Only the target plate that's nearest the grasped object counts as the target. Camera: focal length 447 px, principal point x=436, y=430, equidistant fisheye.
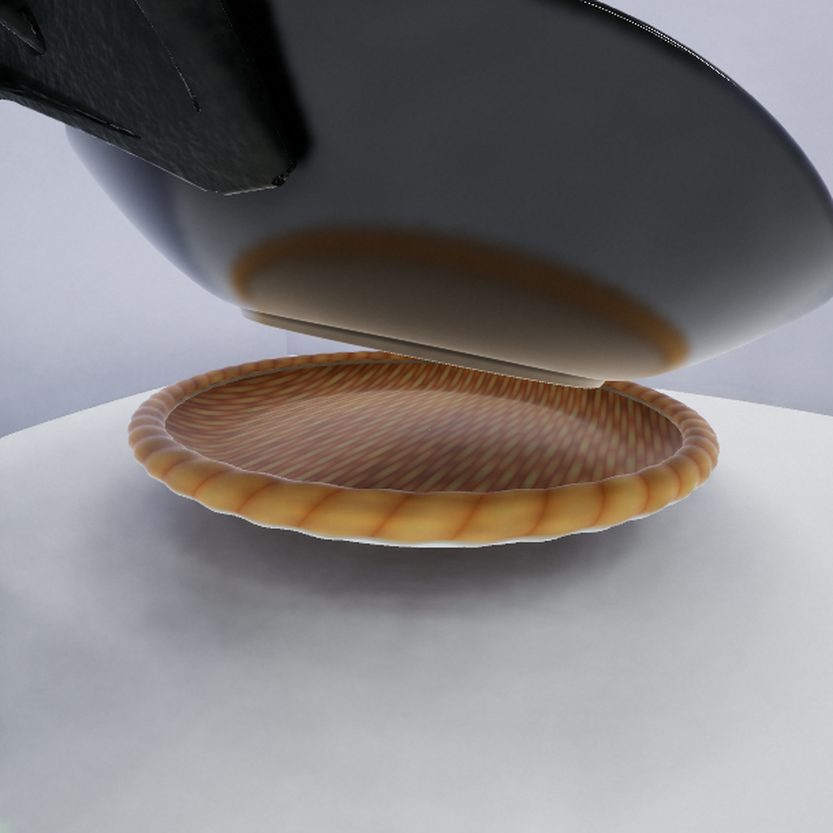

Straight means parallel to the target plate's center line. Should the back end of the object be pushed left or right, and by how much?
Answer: Left, 9°
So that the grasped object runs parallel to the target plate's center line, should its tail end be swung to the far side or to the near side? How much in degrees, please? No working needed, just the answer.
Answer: 3° to the near side
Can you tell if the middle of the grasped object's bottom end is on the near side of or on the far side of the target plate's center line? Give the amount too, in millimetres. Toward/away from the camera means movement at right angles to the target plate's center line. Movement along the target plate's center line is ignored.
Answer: Unclear from this view: probably between 18.0 mm to the near side and 8.0 mm to the near side. A closer look or another angle would help.
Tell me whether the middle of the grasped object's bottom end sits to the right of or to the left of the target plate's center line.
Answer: left
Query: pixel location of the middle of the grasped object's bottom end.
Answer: x=422, y=344
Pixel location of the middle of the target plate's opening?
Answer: x=427, y=383
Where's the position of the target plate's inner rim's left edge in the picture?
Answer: x=192, y=379
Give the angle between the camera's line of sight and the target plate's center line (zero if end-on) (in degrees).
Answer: 79
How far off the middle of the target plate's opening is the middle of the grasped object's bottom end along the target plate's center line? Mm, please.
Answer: 13.9 mm
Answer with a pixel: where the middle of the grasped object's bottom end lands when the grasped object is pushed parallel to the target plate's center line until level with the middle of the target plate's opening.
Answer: x=420, y=390
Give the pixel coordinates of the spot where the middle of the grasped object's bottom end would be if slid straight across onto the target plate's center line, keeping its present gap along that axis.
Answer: x=429, y=340
